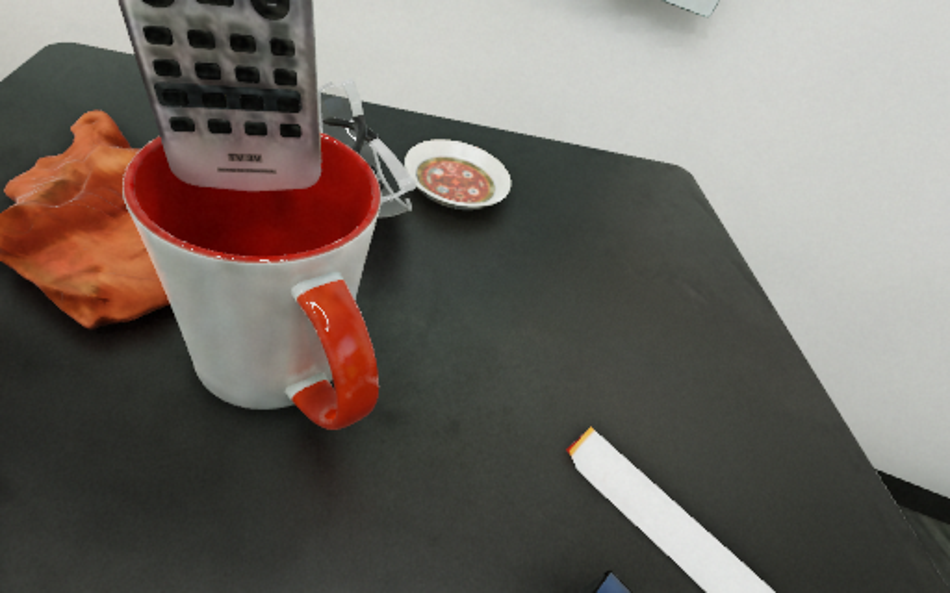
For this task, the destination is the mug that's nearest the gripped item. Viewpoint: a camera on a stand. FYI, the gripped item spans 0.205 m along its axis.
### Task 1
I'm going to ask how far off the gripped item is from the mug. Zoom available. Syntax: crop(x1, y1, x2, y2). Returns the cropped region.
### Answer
crop(60, 0, 580, 520)
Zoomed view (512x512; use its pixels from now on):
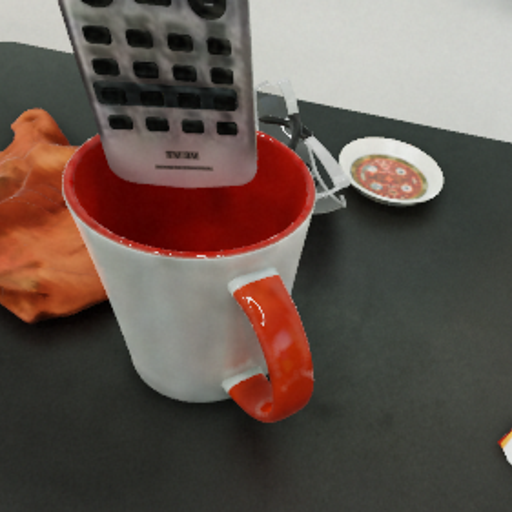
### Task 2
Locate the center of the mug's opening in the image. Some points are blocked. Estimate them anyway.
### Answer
[199, 176]
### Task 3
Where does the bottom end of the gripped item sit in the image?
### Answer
[191, 178]
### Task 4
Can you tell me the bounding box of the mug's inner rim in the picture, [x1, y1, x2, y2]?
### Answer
[71, 118, 309, 251]
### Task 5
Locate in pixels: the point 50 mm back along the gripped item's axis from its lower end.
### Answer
[167, 37]
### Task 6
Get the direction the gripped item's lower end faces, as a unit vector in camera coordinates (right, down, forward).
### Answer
[-0.17, 0.66, 0.73]
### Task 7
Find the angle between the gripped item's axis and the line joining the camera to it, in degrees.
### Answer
54.0°
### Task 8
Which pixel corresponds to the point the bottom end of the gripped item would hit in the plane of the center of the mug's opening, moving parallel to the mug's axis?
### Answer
[192, 190]
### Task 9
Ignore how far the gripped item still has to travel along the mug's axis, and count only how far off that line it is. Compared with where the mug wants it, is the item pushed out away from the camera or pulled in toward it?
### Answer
Pulled in
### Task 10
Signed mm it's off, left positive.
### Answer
2.8 mm
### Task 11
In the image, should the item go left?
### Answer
No
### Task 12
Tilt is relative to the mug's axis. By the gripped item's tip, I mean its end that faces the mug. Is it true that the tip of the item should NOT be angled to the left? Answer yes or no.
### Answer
no
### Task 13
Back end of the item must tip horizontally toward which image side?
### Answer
Right
